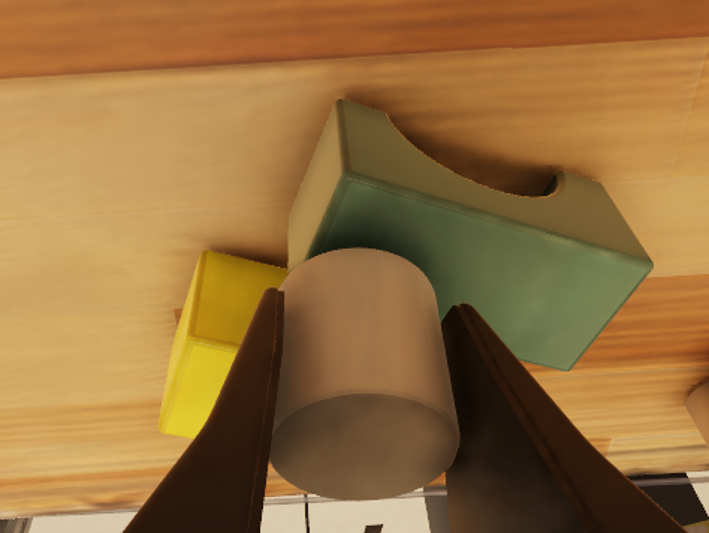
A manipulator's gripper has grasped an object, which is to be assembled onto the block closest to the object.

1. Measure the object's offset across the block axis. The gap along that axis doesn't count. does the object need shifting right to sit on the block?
yes
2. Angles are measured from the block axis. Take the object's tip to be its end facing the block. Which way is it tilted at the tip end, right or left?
right
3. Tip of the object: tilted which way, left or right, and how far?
3° to the right
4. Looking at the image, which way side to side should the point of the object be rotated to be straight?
Left
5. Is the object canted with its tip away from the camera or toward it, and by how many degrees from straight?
Tip toward the camera, 3°
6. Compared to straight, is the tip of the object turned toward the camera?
Yes
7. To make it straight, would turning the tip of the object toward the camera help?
No
